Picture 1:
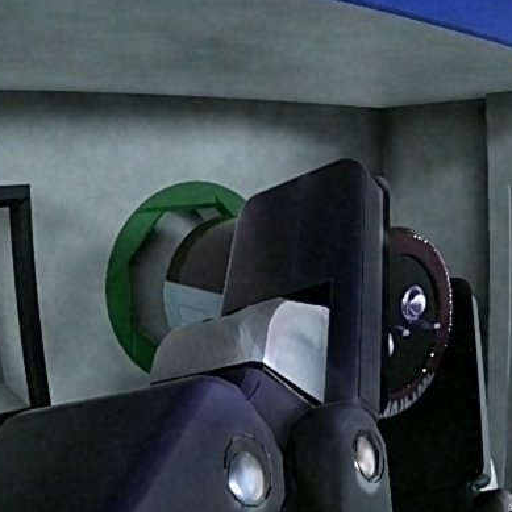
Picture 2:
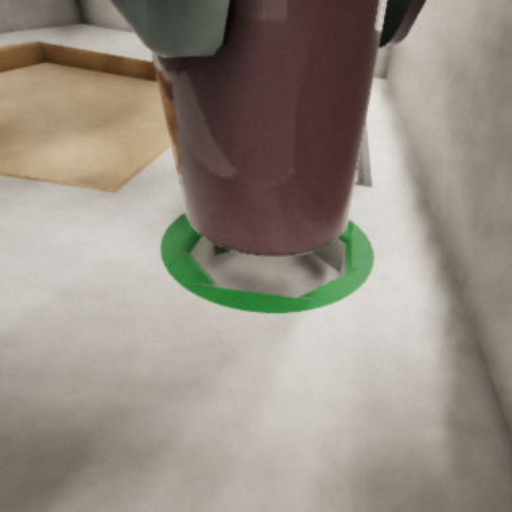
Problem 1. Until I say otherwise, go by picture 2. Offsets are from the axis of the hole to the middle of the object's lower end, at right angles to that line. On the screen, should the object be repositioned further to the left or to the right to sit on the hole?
It should be repositioned further to the right.
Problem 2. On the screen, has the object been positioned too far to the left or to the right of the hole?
It has been positioned too far to the left.
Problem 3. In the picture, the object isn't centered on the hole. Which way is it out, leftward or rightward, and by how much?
Leftward, 0.7 mm
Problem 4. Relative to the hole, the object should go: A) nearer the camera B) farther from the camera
B
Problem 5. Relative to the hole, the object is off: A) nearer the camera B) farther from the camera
A
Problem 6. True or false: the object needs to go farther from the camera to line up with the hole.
True
